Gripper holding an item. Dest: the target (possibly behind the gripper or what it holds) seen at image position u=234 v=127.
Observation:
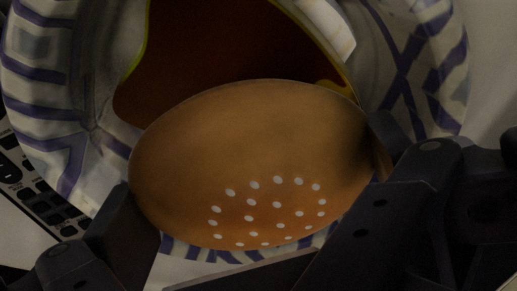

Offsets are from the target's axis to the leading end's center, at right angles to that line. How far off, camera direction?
2.3 mm too close to the camera.

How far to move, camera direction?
2.3 mm away from the camera.

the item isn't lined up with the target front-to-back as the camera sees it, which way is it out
forward, toward the camera

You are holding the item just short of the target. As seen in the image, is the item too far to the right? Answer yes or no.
Yes

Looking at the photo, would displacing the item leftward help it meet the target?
Yes

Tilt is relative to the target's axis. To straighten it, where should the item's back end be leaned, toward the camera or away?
It should be leaned toward the camera.

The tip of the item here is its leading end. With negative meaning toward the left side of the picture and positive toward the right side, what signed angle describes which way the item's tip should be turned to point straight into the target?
+9°
